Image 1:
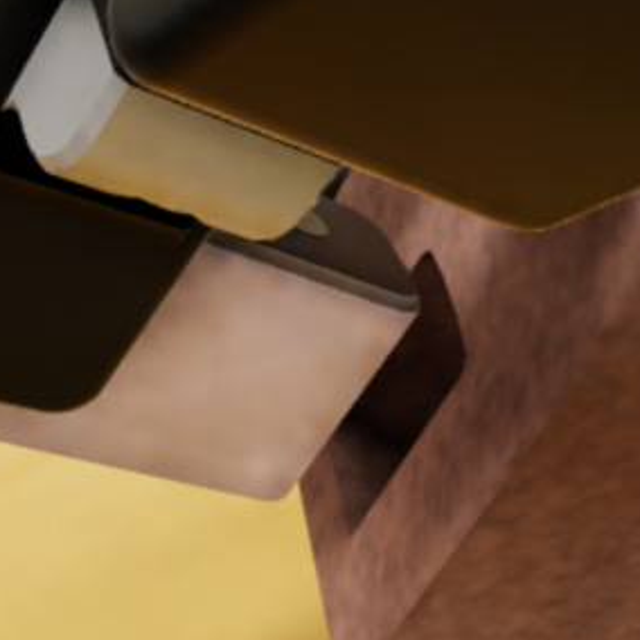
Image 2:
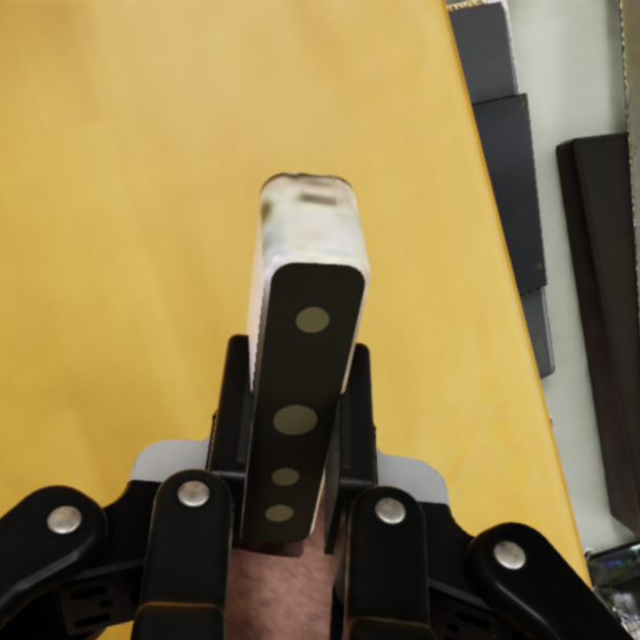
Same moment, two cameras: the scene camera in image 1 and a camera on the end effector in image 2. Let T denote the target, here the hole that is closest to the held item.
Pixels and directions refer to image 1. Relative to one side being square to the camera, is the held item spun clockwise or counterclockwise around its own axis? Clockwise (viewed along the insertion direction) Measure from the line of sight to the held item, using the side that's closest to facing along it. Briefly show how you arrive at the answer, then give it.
Across its leading end, its midline runs from (277, 452) to (409, 263)
Square to the camera, that would run from (302, 479) to (380, 241)
So it's rolled about 29° clockwise
Answer: Clockwise
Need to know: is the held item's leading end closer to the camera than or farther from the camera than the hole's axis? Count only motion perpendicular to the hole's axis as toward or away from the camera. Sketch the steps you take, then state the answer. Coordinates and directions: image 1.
Image 1: leading end at (341, 360), hole at (390, 390)
Image 2: leading end at (270, 499), hole at (267, 511)
Let g be the gap along the axis, d the offset away from image 1's camera, and s the offset downward in image 1
s ≈ -1.7 mm
In image 1 it looks 5.3 mm out along the axis: 0.9 g + 0.44 d = 5.3
In image 2 it looks 0.0 mm across the axis (right is positive): 0.69 d - 0.73 s = 0.0
Solving: g = 6.8 mm, d = -1.8 mm
Answer: Closer
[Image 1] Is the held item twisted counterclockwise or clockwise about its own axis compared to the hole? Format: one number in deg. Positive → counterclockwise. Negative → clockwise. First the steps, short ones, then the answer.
Across its leading end, its midline runs from (277, 452) to (409, 263)
Matched to the hole, that would run from (274, 442) to (414, 272)
So it's rolled about 7° counterclockwise
Answer: 7
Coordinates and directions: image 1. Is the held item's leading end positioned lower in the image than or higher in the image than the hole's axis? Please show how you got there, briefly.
Leading end at (341, 360), hole at (390, 390)
Gap along the axis ≈ 6.7 mm
Pushed straight in, it lands at (401, 375)
Its miss has a component of 17.0 px up in the image
Scale that way ≈ 9.87 px/mm
Offset = 17.0 / 9.87 = 1.7 mm
Answer: Higher
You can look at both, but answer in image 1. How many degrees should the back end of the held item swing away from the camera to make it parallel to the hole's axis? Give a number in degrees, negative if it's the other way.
10
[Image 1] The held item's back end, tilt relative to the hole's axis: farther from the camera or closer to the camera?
Closer
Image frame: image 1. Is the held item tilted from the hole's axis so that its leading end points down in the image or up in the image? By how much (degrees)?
Down, 3°
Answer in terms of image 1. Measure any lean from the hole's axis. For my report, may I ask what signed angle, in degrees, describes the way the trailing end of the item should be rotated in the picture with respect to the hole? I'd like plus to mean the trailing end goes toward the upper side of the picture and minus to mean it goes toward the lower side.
-3°
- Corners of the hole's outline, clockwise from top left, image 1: (430, 239), (472, 359), (349, 540), (321, 415)
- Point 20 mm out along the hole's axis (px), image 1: (203, 345)
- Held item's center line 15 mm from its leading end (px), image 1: (209, 318)
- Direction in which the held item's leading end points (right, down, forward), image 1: [0.70, 0.25, 0.67]
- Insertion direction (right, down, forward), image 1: [0.81, 0.22, 0.54]
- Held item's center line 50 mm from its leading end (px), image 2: (295, 347)
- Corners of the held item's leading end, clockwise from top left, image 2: (239, 457), (298, 458), (305, 545), (240, 545)
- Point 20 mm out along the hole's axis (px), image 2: (284, 452)
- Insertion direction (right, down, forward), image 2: [-0.23, 0.80, 0.55]
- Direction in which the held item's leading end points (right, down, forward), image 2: [-0.13, 0.73, 0.67]
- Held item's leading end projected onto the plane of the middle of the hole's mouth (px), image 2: (265, 519)
